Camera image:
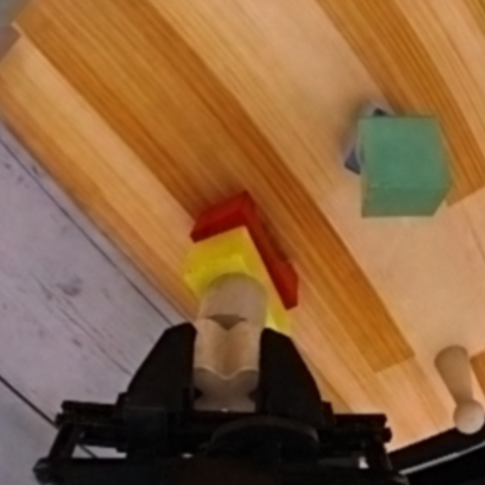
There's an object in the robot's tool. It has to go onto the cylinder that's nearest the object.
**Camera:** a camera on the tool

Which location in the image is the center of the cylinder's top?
(227, 342)

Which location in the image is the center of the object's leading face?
(226, 346)

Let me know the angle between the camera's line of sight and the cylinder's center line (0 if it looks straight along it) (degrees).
41 degrees

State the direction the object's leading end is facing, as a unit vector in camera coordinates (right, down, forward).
[0.07, -0.60, 0.80]

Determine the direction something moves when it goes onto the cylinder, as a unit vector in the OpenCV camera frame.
[0.19, -0.58, 0.79]

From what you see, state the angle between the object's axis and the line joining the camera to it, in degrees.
42 degrees

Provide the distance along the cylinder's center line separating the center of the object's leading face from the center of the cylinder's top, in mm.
4 mm

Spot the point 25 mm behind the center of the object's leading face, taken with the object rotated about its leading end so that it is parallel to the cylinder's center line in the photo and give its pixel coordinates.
(216, 393)

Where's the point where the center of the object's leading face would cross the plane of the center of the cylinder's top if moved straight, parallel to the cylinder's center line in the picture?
(228, 339)

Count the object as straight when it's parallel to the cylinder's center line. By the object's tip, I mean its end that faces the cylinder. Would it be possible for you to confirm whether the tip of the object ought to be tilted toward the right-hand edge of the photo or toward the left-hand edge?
It ought to be tilted toward the right-hand edge.

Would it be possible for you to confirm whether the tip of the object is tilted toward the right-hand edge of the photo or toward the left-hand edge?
It is tilted toward the left-hand edge.

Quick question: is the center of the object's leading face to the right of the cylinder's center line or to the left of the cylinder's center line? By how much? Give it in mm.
0 mm

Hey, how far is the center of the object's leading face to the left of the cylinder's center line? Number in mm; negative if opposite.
0

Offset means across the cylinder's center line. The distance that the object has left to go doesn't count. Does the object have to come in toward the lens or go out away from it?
out

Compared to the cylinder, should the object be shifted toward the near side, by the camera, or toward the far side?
Toward the far side, 2 mm.

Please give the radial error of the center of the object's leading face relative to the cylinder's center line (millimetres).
2 mm

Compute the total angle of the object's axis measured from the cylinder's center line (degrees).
7 degrees
